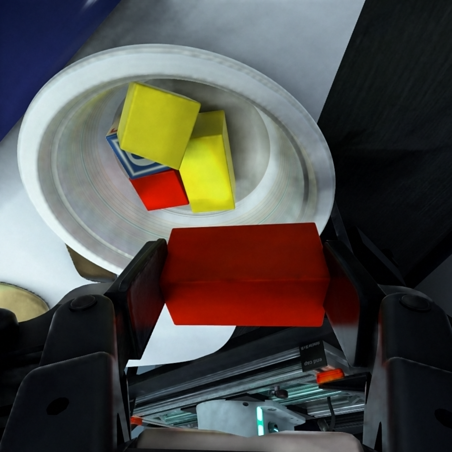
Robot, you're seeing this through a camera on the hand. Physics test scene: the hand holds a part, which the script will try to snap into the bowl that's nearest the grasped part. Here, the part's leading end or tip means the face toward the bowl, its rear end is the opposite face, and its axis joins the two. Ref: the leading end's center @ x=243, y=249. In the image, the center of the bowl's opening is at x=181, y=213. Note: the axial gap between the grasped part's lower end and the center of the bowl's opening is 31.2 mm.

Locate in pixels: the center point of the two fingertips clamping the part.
x=243, y=261
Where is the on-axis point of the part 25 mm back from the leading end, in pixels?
x=243, y=297
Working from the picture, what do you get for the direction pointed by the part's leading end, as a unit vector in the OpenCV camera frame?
[0.05, -0.64, 0.76]
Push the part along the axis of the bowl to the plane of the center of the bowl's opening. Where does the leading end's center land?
x=243, y=200
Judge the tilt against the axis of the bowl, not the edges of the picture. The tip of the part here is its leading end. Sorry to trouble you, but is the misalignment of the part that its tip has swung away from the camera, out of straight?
Yes
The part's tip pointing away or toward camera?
away
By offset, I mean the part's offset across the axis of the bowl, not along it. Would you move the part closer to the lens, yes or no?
No
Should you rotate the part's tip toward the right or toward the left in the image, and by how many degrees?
Toward the left, 1.8°
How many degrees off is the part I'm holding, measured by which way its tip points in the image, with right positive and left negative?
1.8°
